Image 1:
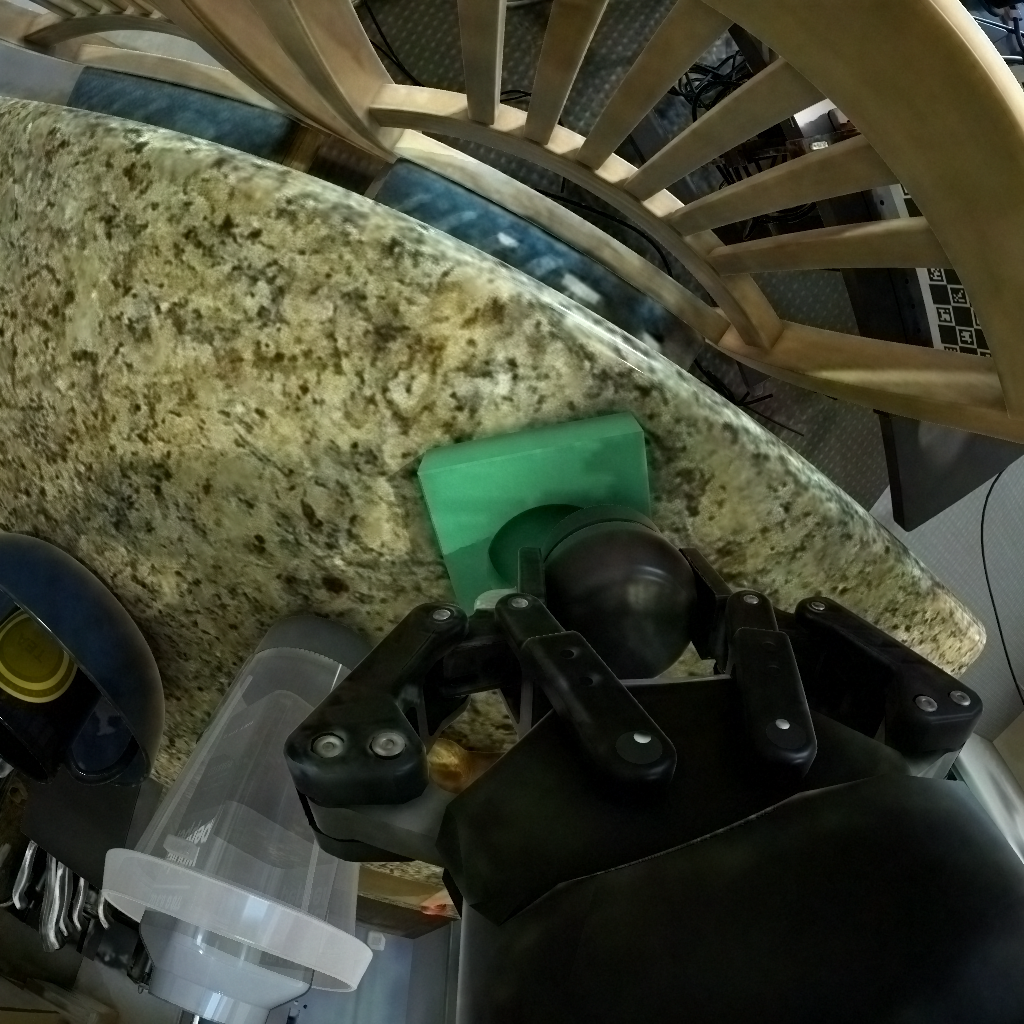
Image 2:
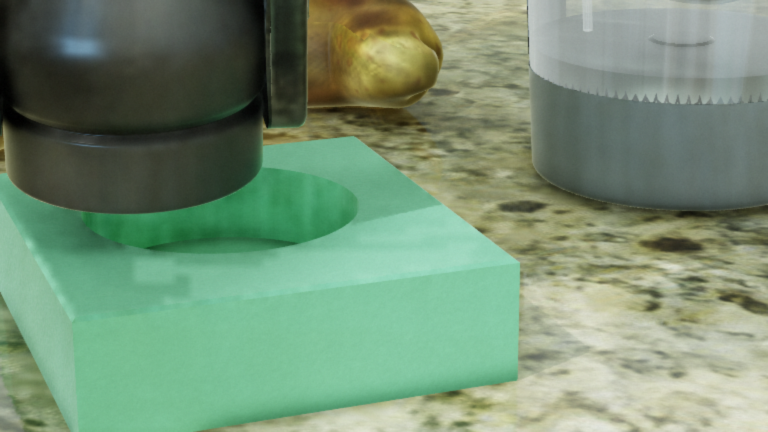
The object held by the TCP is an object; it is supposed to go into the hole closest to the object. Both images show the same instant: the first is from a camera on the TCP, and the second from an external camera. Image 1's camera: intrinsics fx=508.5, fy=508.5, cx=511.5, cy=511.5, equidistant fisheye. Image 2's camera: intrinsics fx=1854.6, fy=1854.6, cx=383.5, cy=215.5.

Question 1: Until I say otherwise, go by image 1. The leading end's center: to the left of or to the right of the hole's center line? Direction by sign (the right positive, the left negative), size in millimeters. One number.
17.4
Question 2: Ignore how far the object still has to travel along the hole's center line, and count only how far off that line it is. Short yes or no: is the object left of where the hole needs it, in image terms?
No
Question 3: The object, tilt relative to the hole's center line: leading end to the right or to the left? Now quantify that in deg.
Left, 1 degree
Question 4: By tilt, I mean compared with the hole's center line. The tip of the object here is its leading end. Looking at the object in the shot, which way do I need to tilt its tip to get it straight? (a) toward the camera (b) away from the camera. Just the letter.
a
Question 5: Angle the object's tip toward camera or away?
toward
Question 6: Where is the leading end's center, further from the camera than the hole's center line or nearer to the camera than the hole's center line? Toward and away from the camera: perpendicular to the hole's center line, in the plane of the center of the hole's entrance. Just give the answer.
Nearer
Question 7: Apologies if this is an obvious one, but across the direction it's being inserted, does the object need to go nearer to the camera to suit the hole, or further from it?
further
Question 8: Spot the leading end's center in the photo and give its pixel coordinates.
[603, 565]
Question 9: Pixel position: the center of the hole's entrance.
[555, 566]
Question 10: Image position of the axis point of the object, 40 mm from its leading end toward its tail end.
[623, 631]
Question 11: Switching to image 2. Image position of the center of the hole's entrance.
[220, 206]
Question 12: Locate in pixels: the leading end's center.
[135, 165]
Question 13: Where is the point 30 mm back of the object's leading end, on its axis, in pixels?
[128, 9]
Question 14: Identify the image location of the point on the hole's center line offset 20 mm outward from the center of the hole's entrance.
[217, 106]
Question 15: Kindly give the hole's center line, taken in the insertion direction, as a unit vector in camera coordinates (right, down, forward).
[0.00, 0.95, 0.32]
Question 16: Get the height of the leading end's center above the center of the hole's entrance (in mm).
11.7 mm
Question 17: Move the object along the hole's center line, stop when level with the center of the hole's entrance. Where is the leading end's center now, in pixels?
[138, 225]
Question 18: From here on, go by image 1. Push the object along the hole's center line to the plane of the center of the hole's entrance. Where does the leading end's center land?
[598, 547]
